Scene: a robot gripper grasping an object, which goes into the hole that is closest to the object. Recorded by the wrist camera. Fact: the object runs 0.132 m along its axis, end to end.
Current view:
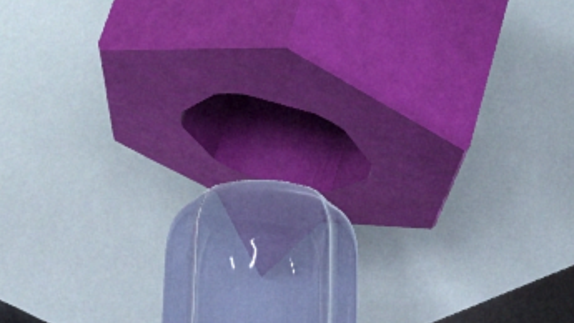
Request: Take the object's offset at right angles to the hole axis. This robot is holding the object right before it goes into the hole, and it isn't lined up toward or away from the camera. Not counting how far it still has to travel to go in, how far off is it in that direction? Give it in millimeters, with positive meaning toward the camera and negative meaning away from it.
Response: +6.4 mm

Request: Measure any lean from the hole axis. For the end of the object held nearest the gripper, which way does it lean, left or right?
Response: right

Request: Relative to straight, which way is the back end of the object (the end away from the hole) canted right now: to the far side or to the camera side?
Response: Camera side
